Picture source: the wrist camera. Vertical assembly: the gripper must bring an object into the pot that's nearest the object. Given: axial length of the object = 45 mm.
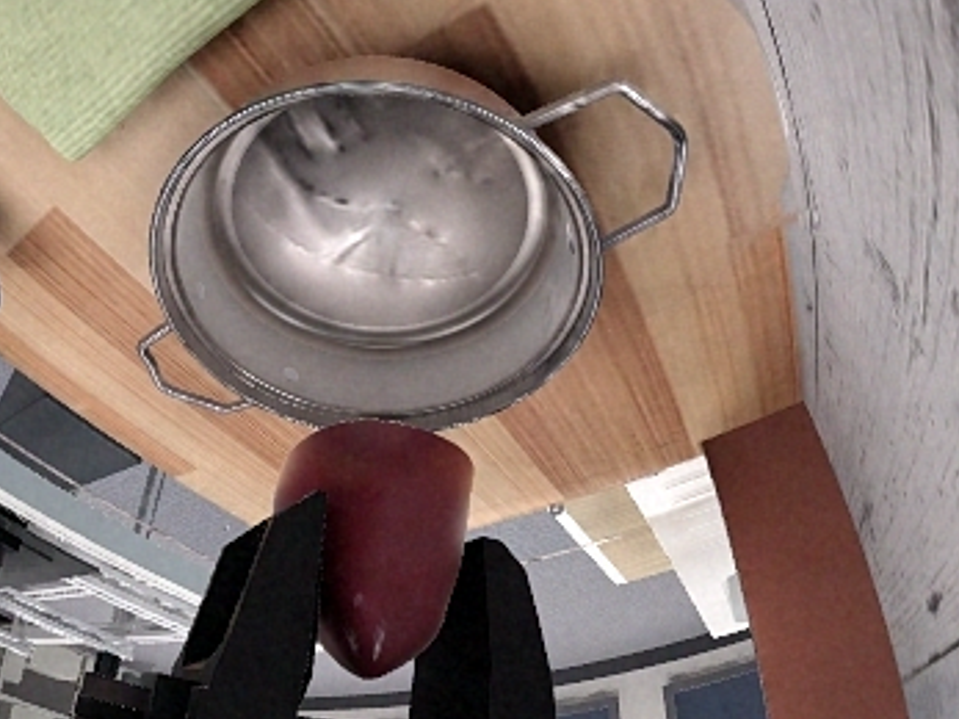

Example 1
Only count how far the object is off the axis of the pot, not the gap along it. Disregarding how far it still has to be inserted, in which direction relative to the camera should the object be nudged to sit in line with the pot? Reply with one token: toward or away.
toward

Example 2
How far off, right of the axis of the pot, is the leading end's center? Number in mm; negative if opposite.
+2.9

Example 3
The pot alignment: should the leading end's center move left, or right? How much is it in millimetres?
2.9 mm left

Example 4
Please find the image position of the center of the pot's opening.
(371,302)

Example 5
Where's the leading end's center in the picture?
(375,474)

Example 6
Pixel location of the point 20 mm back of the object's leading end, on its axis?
(374,561)

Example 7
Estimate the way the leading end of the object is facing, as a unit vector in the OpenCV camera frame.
[0.01, -0.71, 0.70]

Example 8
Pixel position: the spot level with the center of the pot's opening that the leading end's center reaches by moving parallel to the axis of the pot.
(380,377)
